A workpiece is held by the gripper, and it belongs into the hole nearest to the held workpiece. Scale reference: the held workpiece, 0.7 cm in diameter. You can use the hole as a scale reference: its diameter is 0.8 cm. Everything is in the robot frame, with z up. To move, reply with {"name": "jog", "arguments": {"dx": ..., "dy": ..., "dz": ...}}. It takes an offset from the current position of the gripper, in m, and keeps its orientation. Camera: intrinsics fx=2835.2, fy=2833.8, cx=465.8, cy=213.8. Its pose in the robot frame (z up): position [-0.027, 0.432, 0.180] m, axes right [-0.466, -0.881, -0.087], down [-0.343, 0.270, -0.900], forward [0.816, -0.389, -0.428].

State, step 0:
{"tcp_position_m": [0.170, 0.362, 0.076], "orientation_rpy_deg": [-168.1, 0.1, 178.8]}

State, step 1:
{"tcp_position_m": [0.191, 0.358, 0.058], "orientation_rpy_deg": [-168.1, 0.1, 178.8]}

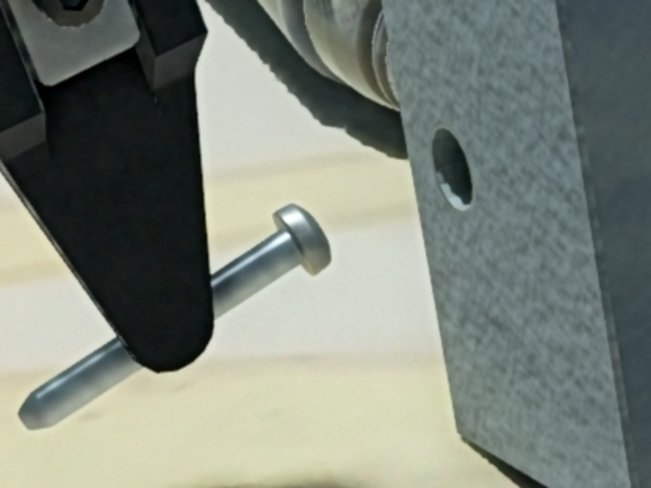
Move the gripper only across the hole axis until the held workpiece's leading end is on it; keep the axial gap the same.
{"name": "jog", "arguments": {"dx": 0.003, "dy": 0.000, "dz": 0.001}}

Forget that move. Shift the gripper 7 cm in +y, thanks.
{"name": "jog", "arguments": {"dx": 0.000, "dy": 0.070, "dz": 0.000}}
